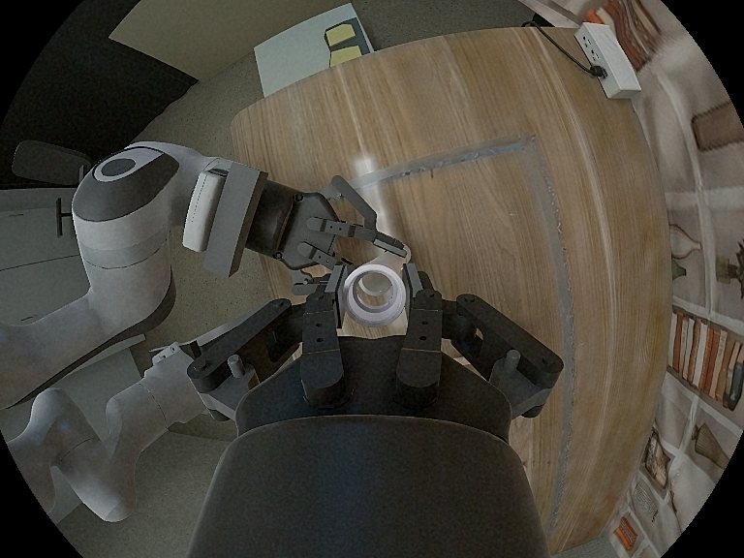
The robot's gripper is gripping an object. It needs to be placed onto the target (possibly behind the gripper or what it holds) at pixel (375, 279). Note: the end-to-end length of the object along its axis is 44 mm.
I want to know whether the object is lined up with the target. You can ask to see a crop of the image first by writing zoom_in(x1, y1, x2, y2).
zoom_in(330, 240, 430, 340)
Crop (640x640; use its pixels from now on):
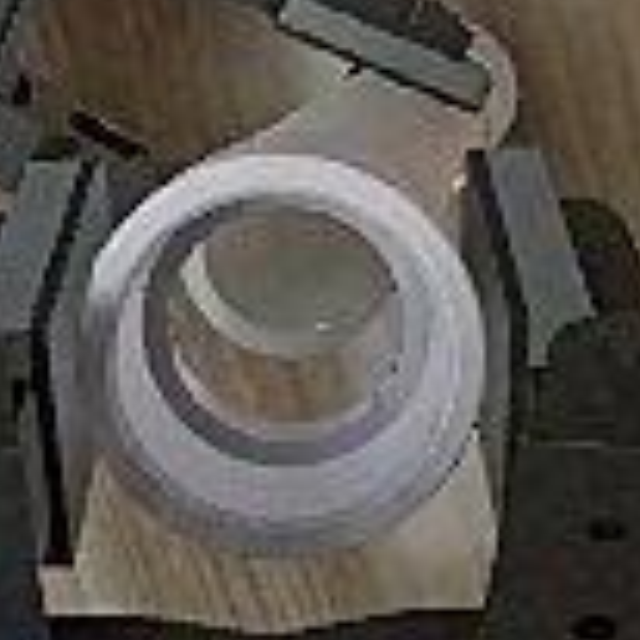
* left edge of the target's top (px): [176, 245]
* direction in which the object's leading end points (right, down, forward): [0.04, -0.10, 0.99]
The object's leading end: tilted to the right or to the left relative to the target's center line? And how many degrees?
left, 9°
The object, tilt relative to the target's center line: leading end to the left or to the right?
left
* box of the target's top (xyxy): [178, 138, 397, 357]
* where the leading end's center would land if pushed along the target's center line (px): [329, 252]
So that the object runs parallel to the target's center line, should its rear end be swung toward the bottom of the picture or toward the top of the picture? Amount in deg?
down, 5°
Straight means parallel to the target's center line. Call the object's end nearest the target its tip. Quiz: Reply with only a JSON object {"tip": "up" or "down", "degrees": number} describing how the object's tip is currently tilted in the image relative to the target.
{"tip": "down", "degrees": 5}
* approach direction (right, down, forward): [0.19, -0.18, 0.97]
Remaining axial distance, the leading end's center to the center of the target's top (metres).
Hard to tell when looking along the axis: probably 0.0150 to 0.0370 m. A side view would settle it.
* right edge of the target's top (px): [399, 253]
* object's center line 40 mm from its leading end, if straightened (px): [207, 391]
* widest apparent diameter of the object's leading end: 320 px
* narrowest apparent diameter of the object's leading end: 315 px
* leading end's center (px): [292, 294]
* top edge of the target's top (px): [286, 137]
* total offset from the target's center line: 0.0051 m
